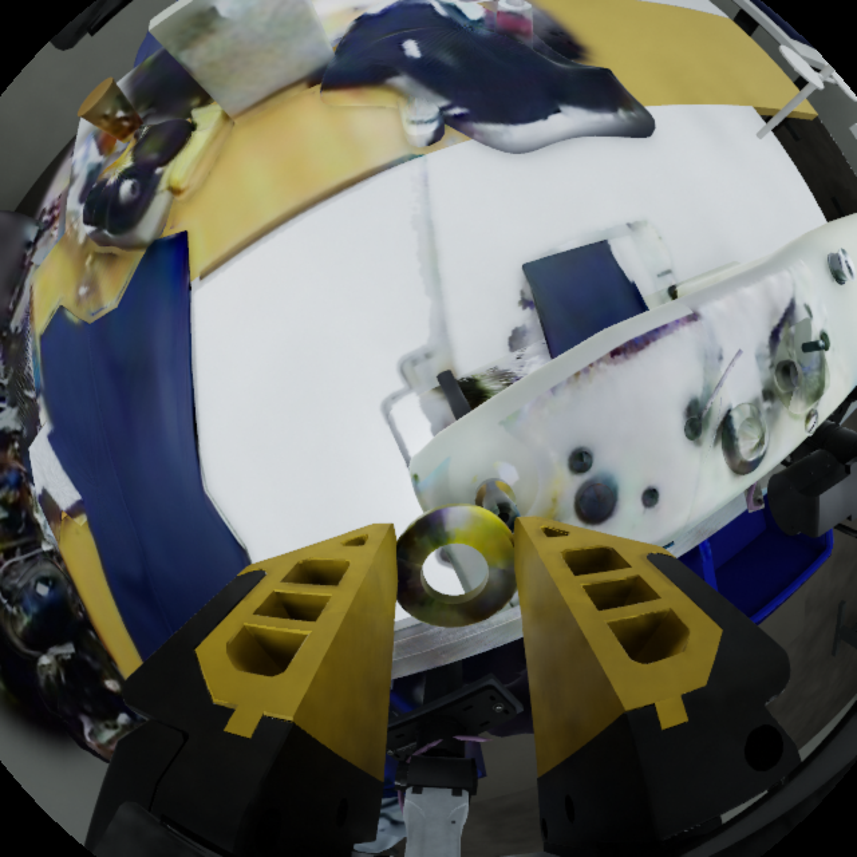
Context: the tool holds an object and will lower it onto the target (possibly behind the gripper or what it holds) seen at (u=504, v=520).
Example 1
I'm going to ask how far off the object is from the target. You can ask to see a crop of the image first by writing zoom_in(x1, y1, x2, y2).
zoom_in(370, 480, 550, 660)
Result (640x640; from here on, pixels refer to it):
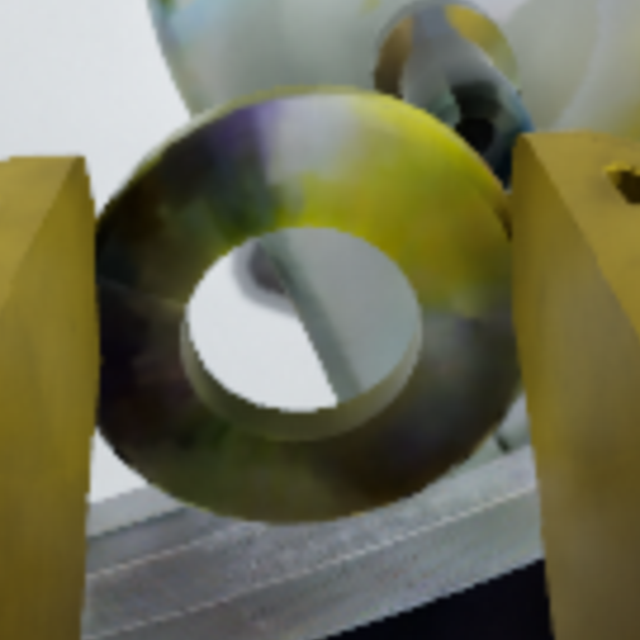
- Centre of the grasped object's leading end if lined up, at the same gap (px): (501, 200)
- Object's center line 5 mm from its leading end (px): (297, 334)
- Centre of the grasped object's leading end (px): (297, 307)
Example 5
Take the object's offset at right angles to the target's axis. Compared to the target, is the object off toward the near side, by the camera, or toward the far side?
Toward the far side, 5.4 mm.
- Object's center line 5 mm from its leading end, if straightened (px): (297, 332)
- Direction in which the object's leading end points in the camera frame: [0.06, -0.07, 1.00]
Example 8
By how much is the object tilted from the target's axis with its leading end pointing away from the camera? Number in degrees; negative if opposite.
-2
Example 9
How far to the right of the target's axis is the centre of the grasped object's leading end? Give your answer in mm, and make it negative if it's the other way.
-16.9
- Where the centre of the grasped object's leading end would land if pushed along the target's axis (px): (298, 241)
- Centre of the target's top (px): (476, 146)
